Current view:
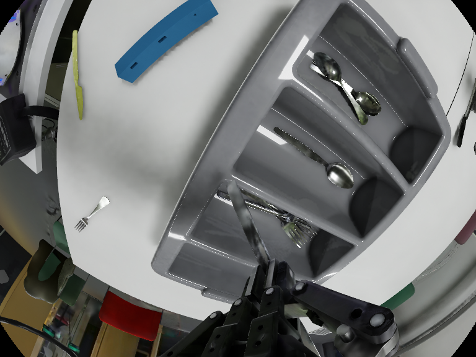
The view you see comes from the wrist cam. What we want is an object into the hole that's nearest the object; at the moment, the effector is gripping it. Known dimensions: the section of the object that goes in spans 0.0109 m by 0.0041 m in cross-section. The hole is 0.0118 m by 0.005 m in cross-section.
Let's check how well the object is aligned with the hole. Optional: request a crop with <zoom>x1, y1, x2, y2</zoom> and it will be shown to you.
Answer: <zoom>80, 0, 360, 280</zoom>
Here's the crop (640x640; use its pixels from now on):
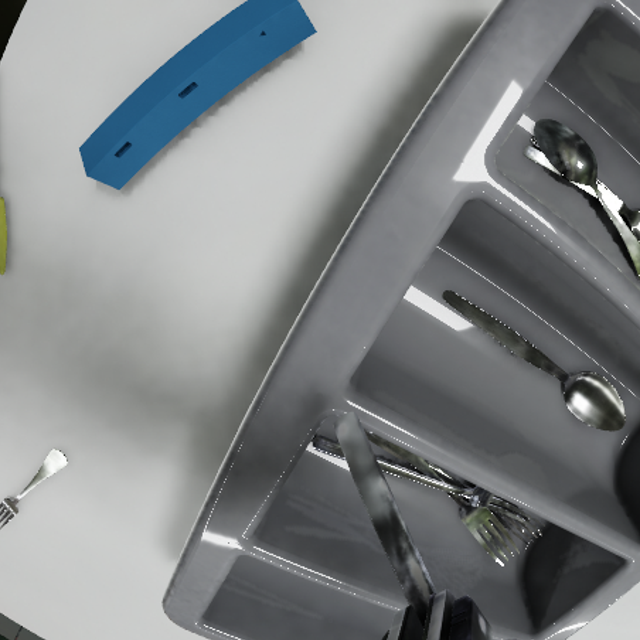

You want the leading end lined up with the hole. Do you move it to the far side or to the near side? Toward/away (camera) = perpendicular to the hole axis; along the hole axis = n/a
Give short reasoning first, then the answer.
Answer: Leading end at (343, 417), hole at (188, 90)
Gap along the axis ≈ 196.9 mm
Pushed straight in, it lands at (175, 103)
Its miss has a component of 5.7 px to the far side
Scale that way ≈ 1.27 px/mm
Offset = 5.7 / 1.27 = 4.5 mm
Answer: Near side

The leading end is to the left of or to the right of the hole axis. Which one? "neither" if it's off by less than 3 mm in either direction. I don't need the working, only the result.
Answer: Left

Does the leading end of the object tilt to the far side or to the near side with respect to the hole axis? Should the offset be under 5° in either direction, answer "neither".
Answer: Far side

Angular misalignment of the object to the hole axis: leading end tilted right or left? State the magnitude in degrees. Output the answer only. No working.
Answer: Right, 4°

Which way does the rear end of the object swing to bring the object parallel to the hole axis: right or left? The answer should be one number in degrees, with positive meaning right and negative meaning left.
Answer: 4

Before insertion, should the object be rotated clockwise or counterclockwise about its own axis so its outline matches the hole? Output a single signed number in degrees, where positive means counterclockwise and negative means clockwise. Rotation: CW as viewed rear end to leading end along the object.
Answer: 0
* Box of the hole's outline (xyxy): [177, 81, 198, 99]
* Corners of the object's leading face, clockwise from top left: (331, 422), (352, 409), (356, 411), (335, 424)
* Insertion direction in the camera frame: [-0.49, -0.87, 0.07]
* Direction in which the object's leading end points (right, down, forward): [-0.39, -0.83, 0.41]
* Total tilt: 20°
